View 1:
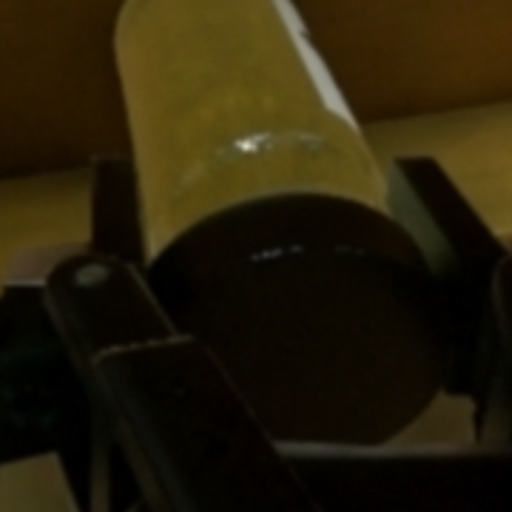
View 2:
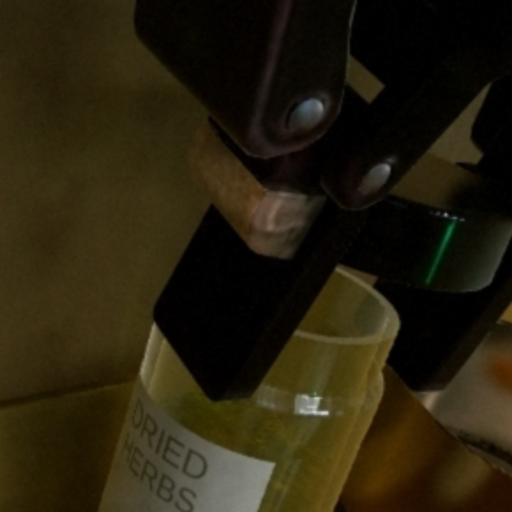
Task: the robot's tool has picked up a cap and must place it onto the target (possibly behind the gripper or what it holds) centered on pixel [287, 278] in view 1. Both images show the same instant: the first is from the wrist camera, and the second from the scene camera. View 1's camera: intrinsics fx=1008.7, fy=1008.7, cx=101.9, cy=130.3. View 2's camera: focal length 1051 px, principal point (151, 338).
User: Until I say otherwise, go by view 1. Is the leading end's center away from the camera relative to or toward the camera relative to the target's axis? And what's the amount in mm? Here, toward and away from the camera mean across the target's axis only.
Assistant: Toward, 7 mm
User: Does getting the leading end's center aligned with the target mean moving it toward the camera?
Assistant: No
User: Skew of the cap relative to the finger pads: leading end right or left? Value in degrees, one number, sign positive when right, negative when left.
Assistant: -2
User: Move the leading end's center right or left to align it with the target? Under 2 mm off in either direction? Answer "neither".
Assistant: Right
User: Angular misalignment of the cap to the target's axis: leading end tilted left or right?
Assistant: Right
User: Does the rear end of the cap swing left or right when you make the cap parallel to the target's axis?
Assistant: Right
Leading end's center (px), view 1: (280, 310)
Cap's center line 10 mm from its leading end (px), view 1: (294, 360)
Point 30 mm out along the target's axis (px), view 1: (337, 424)
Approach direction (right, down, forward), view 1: [-0.08, -0.54, 0.84]
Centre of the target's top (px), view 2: (291, 287)
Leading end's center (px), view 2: (361, 231)
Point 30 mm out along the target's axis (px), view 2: (350, 120)
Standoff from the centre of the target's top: 13 mm
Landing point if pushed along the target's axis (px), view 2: (334, 303)
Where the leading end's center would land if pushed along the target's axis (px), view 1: (261, 251)
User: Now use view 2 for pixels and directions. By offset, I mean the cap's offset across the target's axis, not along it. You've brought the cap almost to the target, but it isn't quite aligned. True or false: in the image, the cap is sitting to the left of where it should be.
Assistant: False
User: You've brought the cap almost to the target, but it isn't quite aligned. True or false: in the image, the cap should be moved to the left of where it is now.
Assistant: True
